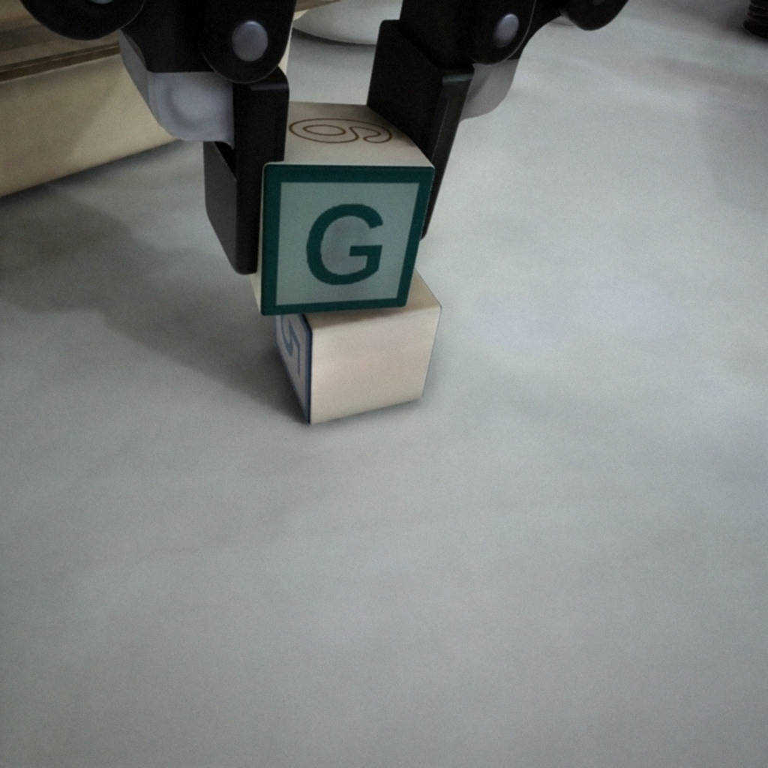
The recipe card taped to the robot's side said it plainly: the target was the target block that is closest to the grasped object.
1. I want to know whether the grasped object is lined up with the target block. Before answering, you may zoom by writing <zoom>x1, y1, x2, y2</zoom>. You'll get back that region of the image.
<zoom>110, 70, 520, 480</zoom>
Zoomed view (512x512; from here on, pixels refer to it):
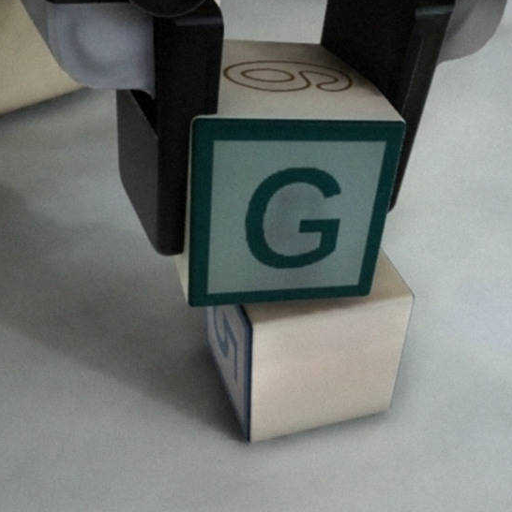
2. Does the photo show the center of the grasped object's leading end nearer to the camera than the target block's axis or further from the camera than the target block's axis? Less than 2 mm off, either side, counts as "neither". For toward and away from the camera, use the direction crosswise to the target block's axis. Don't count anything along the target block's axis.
nearer
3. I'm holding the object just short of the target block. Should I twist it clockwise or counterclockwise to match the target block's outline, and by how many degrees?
Counterclockwise, 4.6 degrees.
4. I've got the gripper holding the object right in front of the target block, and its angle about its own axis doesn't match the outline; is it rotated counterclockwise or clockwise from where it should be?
It's rotated 4.6° clockwise from where it should be.
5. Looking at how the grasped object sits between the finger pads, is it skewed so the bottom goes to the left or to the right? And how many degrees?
2.1° left
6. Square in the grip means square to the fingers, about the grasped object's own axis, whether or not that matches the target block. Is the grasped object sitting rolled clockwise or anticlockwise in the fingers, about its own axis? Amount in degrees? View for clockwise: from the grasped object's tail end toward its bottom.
11.9° clockwise
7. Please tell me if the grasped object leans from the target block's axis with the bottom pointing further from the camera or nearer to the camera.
nearer
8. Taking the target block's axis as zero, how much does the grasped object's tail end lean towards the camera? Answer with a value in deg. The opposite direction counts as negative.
-4.5
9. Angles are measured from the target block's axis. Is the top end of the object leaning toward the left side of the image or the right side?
Right side
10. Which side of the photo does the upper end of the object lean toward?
The right.
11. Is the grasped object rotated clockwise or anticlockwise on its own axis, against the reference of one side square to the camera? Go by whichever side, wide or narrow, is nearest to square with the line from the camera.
anticlockwise
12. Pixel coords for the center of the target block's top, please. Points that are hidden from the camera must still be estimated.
(305, 257)
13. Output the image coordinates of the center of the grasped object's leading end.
(260, 252)
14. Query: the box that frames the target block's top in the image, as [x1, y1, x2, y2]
[199, 200, 418, 327]
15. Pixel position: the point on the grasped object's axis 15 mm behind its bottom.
(268, 171)
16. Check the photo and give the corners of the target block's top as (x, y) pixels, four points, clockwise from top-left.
(199, 221), (351, 200), (418, 296), (249, 327)
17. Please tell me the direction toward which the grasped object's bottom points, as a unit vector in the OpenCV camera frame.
[-0.15, 0.73, 0.66]
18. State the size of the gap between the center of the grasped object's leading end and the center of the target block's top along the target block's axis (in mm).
3.0
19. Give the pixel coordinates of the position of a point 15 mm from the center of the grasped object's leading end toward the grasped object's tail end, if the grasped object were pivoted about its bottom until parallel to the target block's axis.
(263, 174)
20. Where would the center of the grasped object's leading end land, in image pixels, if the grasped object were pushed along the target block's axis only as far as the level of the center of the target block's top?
(260, 266)
